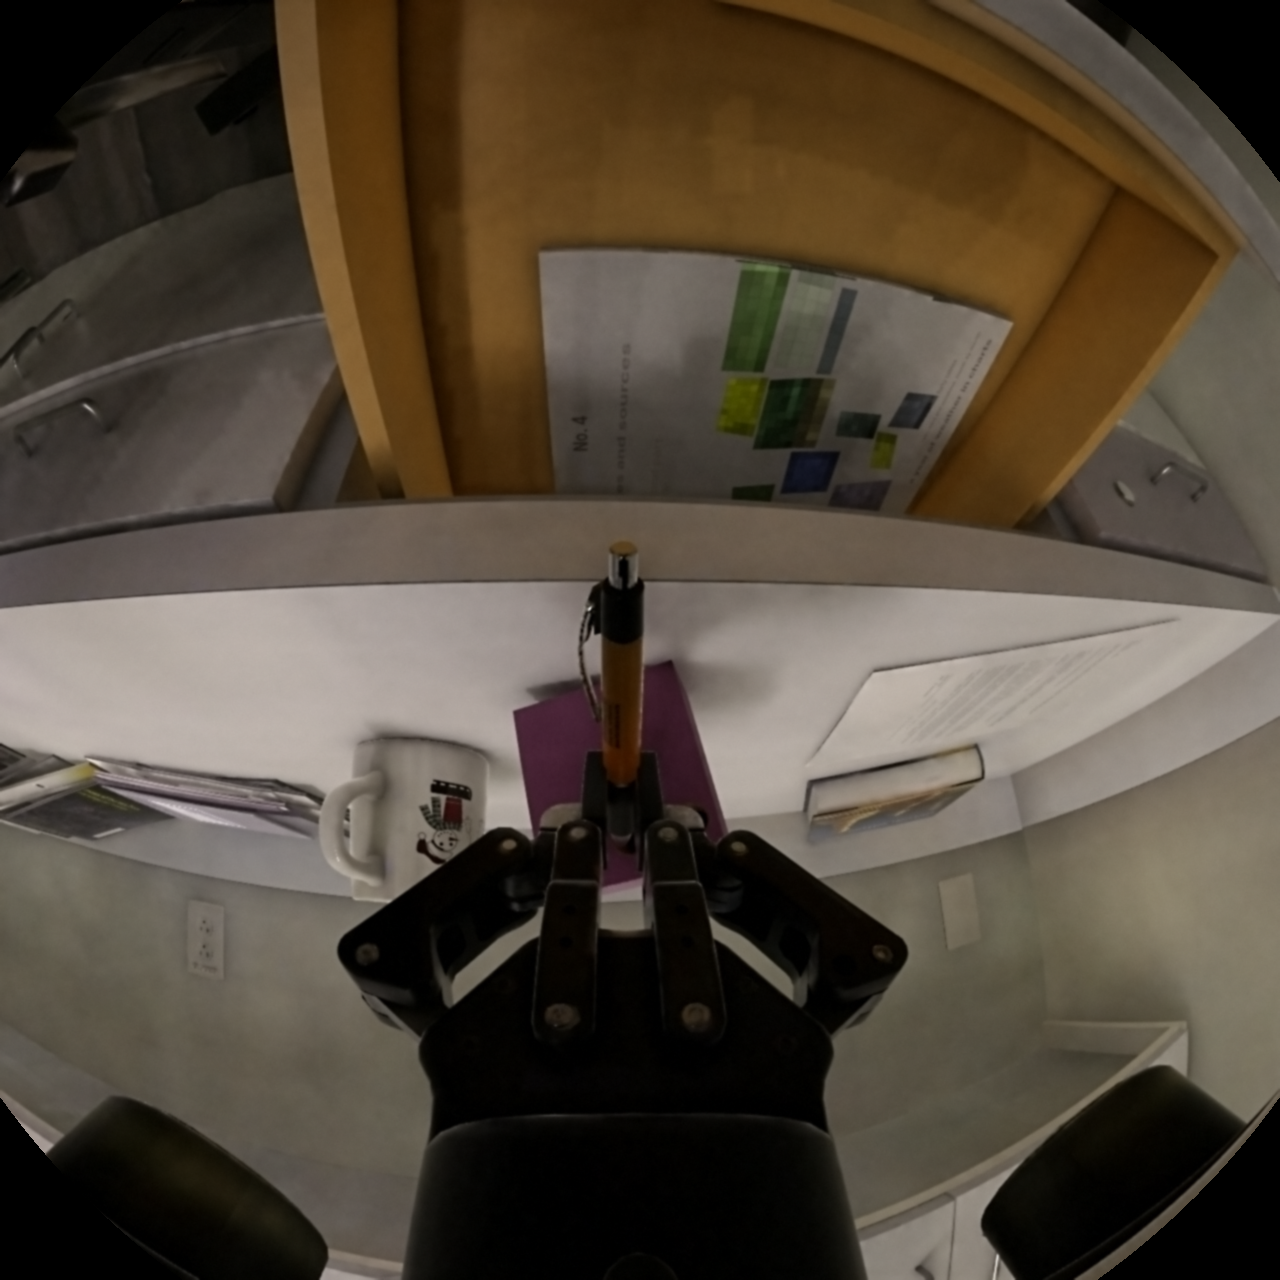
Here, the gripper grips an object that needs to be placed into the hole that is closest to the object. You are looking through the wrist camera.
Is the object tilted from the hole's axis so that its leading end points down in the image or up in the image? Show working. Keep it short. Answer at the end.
Leading end at (621, 843)
50 mm back along its center line: (621, 776)
If it were straight, that would be at (580, 829)
The difference has a component of 64.4 px up in the image
At about 3.0 px/mm, that's 64.4 / 3.0 = 21.5 mm
Its rear end leans asin(21.5 / 50) = 25° that way, so its leading end points down in the image
So: Down

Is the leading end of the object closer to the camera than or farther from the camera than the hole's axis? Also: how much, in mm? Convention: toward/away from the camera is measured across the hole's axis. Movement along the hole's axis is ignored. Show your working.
Leading end at (621, 843), hole at (629, 837)
Gap along the axis ≈ 4.1 mm
Pushed straight in, it lands at (623, 844)
Its miss has a component of 2.7 px farther from the camera
Scale that way ≈ 2.31 px/mm
Offset = 2.7 / 2.31 = 1.2 mm
So: Farther, 1.2 mm

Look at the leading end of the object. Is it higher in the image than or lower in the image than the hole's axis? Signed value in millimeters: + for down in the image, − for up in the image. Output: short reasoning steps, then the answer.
Leading end at (621, 843), hole at (629, 837)
Gap along the axis ≈ 4.1 mm
Pushed straight in, it lands at (623, 844)
Its miss has a component of 8.3 px down in the image
Scale that way ≈ 2.36 px/mm
Offset = 8.3 / 2.36 = 3.5 mm
So: 3.5

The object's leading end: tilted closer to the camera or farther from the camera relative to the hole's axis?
Farther

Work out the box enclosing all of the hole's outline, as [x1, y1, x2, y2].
[612, 820, 645, 853]

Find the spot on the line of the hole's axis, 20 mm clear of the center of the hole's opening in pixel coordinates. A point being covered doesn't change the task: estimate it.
(616, 832)

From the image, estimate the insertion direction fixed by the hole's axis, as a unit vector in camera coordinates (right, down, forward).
[0.23, 0.44, 0.87]

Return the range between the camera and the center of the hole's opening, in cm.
23.0 cm

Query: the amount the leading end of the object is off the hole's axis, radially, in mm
3.7 mm
